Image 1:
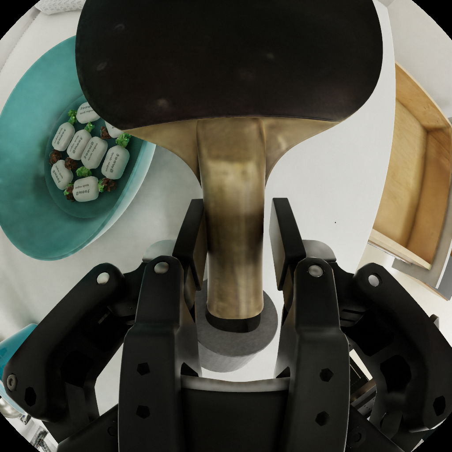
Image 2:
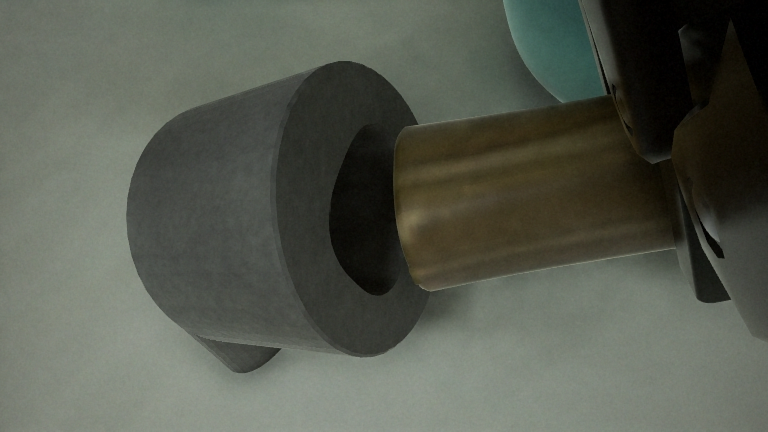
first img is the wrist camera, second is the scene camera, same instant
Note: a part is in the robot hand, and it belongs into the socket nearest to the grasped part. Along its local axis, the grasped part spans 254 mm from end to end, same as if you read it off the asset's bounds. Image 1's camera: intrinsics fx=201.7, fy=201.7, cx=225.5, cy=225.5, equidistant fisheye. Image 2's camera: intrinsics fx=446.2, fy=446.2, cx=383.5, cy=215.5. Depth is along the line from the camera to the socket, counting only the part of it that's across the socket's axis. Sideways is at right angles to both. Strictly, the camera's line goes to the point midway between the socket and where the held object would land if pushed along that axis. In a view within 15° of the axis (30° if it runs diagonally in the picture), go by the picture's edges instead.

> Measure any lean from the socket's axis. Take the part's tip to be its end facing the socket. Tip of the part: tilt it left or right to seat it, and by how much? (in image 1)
Left by 17°
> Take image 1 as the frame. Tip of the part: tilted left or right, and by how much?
Right by 17°
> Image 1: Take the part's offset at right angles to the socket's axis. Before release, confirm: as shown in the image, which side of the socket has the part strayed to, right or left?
Left
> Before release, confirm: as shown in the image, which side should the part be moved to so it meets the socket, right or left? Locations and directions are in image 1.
Right
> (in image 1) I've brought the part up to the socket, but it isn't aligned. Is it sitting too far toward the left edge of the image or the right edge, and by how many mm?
The left edge, 1 mm
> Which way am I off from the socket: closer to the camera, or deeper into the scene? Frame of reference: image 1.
Deeper into the scene.
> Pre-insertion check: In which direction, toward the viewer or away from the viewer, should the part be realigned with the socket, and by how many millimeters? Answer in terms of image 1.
Toward the viewer, 1 mm
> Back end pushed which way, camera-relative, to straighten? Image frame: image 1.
Toward the camera.
